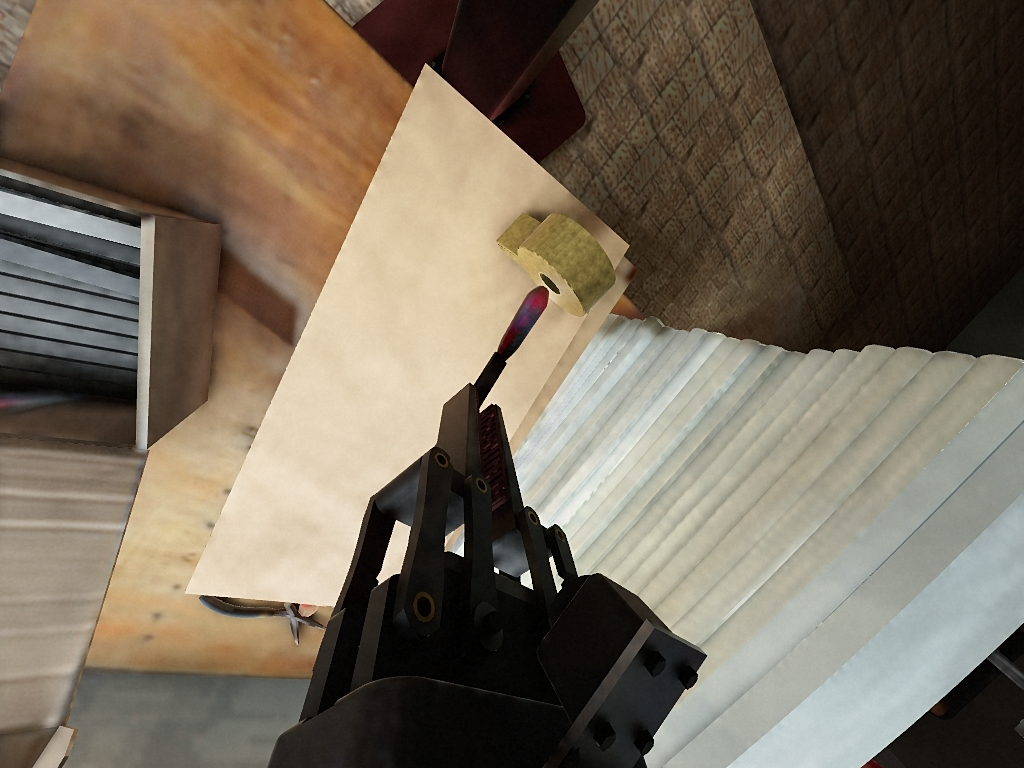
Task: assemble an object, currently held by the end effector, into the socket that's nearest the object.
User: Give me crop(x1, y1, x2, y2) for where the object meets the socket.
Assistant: crop(470, 240, 590, 360)
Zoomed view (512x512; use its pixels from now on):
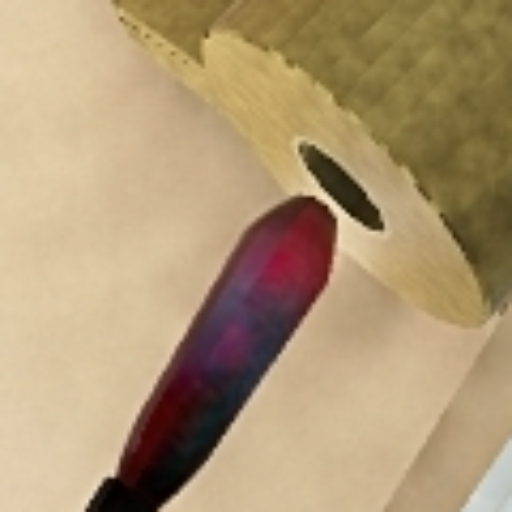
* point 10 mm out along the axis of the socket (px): [299, 231]
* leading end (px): [311, 216]
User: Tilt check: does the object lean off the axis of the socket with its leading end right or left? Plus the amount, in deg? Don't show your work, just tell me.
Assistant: 10° left
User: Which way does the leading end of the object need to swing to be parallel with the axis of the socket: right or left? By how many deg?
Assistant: 10° right
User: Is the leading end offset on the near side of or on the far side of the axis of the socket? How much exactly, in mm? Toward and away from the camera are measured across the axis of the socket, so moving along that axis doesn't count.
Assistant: Can't tell exactly from this view: probably between 10 mm to the near side and 3 mm to the far side. A closer look or another angle would help.
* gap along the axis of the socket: 7 mm
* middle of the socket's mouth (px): [341, 188]
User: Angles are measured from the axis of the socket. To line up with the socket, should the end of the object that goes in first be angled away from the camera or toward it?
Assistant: toward
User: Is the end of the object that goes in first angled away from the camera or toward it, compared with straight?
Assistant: away
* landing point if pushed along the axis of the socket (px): [339, 186]
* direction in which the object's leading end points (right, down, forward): [0.48, -0.81, 0.34]
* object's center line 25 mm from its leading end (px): [242, 326]
